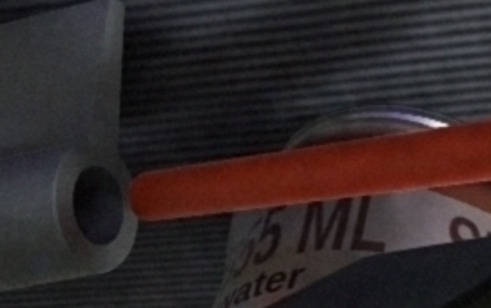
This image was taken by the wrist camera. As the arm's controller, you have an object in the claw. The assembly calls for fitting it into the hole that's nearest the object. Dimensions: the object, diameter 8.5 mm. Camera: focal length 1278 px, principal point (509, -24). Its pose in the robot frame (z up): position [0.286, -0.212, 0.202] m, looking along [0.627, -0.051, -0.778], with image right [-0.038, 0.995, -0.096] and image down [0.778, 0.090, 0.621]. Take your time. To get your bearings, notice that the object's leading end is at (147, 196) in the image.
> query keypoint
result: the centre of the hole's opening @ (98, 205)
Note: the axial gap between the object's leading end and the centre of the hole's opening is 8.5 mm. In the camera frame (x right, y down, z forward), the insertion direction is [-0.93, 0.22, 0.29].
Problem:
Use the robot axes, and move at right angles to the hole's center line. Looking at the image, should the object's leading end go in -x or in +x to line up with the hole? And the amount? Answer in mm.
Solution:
2 mm -x
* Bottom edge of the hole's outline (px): (105, 245)

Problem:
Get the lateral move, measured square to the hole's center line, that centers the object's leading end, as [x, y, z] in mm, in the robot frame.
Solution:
[-1.5, -0.6, 1.5]

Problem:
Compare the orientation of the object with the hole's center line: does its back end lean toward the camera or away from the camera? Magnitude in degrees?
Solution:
18° toward

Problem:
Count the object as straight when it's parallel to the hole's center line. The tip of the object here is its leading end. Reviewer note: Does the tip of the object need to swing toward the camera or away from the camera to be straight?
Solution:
The tip needs to swing 18° toward the camera.
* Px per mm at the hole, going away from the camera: 3.5

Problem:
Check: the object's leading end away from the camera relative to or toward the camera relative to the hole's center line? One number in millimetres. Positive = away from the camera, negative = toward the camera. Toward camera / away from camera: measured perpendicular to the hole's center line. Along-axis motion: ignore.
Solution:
2

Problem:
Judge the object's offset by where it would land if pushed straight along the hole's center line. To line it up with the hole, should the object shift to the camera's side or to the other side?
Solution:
the camera's side

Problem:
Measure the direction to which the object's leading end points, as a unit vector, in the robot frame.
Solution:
[0.54, -0.81, -0.25]
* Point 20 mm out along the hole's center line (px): (197, 185)
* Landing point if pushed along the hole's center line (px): (106, 204)

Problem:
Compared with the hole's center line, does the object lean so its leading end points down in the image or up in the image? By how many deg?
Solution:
2° up
